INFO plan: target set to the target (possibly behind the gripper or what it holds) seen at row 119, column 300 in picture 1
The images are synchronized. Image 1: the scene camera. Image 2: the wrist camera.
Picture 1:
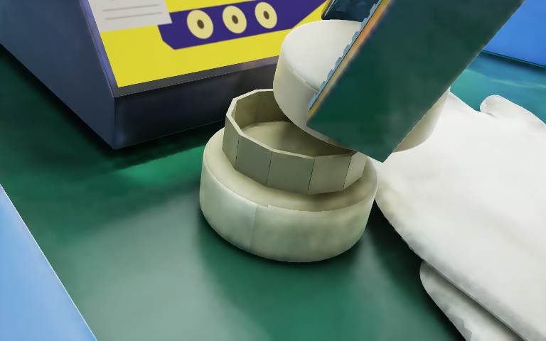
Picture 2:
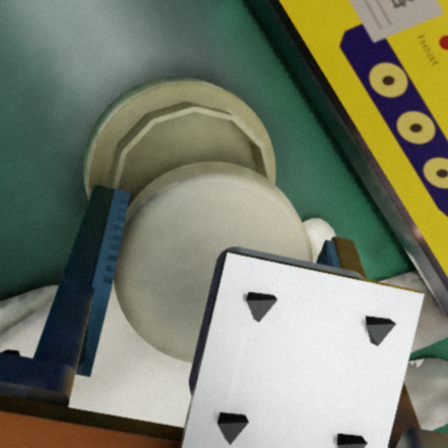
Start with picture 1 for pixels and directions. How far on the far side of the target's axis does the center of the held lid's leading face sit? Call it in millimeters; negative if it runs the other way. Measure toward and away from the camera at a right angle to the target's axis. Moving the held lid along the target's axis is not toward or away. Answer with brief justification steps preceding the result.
Picture 1: leading end at (353, 101), target at (300, 119)
Picture 2: leading end at (210, 253), target at (195, 189)
Let g be the gap along the axis, d the offset away from picture 1's camera, and s the offset to the right in picture 1
s ≈ 15.2 mm
In picture 1 it looks 8.7 mm out along the axis: 0.89 g + 0.45 d - 0.02 s = 8.7
In picture 2 it looks 16.0 mm out along the axis: 0.3 g + 0.81 d + 0.5 s = 16.0
Solving: g = 6.0 mm, d = 8.1 mm
Answer: 8.1

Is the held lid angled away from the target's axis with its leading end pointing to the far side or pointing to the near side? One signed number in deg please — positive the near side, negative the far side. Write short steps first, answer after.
If it were straight, the held lid would be seen about 66° from end-on
It's seen about 58° from end-on
Its tail end leans 66 - 58 = 8° to the near side, so its leading end points to the far side
Answer: -8

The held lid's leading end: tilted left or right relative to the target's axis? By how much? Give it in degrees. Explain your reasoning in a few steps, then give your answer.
Leading end at (353, 101)
10 mm back along its center line: (362, 75)
If it were straight, that would be at (360, 72)
The difference has a component of 1.6 px right
At about 3.28 px/mm, that's 1.6 / 3.28 = 0.5 mm
Its tail end leans asin(0.5 / 10) = 3° that way, so its leading end points left
Answer: Left, 3 degrees

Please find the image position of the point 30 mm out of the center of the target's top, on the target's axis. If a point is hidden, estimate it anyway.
(318, 26)

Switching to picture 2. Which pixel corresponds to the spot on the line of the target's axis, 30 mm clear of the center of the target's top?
(220, 217)

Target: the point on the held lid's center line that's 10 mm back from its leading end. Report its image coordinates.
(213, 265)

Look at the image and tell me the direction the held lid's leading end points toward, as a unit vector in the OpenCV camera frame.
[-0.10, -0.19, 0.98]

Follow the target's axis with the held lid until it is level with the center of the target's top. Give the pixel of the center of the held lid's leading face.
(205, 246)

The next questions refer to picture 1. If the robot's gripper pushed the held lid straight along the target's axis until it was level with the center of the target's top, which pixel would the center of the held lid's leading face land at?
(349, 118)
